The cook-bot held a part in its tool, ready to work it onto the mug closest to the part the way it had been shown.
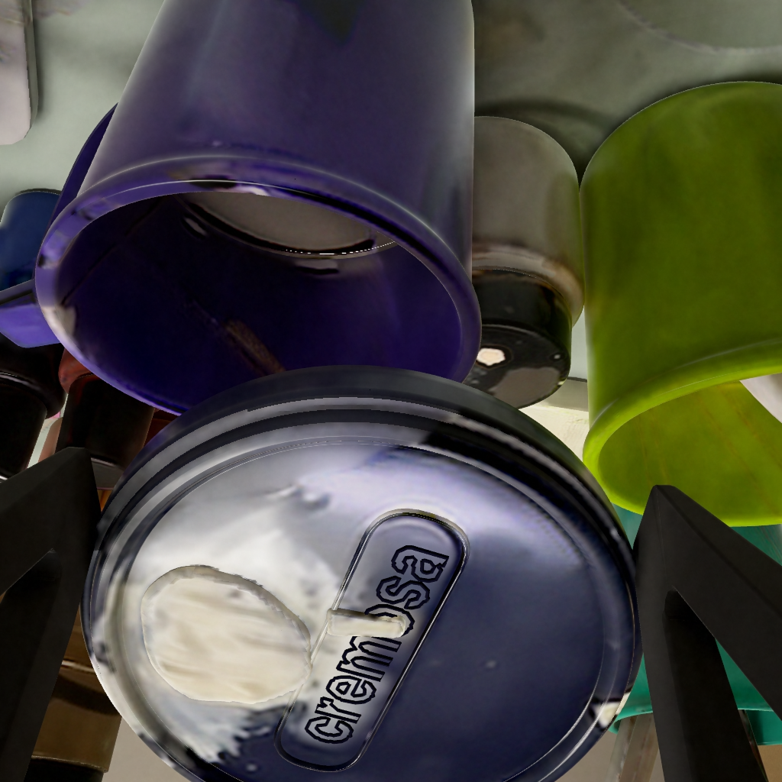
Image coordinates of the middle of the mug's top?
(262, 338)

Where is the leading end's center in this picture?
(364, 608)

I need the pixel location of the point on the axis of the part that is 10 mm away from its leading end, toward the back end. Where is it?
(361, 653)

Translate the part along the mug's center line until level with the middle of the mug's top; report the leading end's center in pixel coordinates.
(383, 346)

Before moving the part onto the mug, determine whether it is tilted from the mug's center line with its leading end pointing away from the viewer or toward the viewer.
Away

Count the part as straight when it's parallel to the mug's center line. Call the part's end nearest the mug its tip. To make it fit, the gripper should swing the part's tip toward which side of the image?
Left

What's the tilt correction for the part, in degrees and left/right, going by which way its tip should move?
2° left

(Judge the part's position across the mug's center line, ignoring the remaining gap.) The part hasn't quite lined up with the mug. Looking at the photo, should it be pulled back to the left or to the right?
It should be pulled back to the left.

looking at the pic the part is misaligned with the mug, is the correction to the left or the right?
to the left
